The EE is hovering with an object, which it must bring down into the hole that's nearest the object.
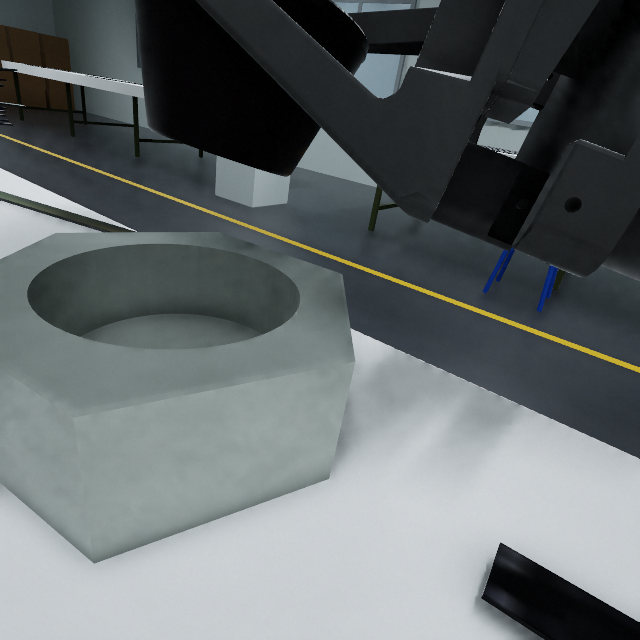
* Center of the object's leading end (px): (222, 153)

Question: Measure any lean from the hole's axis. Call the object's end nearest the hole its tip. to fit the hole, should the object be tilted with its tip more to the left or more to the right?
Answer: right

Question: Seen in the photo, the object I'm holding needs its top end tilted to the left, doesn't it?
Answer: Yes

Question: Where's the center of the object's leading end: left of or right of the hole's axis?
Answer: Right

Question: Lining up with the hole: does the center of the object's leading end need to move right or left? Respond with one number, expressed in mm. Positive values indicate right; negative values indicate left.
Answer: -11
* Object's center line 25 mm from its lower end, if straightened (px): (226, 60)

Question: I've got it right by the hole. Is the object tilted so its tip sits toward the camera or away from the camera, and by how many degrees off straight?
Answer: Tip toward the camera, 4°

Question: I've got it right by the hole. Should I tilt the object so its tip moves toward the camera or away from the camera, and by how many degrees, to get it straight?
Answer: Tip away from the camera, 4°

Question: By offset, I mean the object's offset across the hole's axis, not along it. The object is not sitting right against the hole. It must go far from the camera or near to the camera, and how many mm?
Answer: Near to the camera, by 39 mm.

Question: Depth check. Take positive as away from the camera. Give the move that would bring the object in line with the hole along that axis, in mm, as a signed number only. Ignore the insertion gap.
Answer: -39
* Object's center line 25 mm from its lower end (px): (243, 66)
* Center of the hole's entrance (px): (177, 283)
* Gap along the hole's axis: 27 mm
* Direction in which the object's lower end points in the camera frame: [-0.32, 0.89, 0.32]
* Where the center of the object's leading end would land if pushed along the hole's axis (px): (218, 239)
